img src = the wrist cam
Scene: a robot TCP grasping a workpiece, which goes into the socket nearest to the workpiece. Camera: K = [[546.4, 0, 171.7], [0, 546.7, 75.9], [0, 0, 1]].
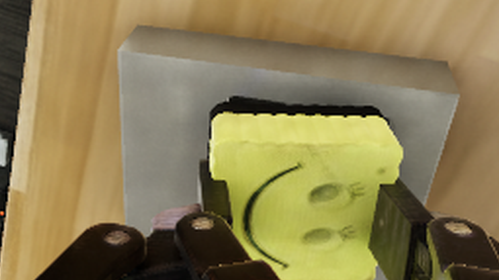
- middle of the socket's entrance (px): [297, 174]
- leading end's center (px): [287, 174]
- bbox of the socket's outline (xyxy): [214, 93, 399, 248]
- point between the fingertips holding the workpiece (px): [289, 189]
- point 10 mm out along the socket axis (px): [295, 193]
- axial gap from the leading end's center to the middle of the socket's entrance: 13 mm
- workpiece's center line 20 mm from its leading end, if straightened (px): [281, 219]
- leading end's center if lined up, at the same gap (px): [294, 199]

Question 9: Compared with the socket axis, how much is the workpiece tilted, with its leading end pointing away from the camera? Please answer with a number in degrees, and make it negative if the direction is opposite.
3.4

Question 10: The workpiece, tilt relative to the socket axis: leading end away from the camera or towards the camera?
away

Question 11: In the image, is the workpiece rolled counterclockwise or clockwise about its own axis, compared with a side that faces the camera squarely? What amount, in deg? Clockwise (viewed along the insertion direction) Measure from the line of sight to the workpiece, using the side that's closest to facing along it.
clockwise, 18.3°

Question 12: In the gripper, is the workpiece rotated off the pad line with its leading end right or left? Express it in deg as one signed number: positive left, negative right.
0.2

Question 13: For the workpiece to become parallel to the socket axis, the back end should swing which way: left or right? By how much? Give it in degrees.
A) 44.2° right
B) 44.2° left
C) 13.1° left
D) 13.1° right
C

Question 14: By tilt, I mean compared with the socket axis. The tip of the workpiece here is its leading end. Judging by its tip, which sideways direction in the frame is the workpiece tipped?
Left

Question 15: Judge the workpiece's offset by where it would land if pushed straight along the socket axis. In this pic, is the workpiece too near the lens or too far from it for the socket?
Too near

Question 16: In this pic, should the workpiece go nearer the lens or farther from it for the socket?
Farther

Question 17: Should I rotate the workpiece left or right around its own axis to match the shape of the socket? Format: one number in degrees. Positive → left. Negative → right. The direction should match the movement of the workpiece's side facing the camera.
-0.4
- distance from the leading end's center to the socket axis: 10 mm
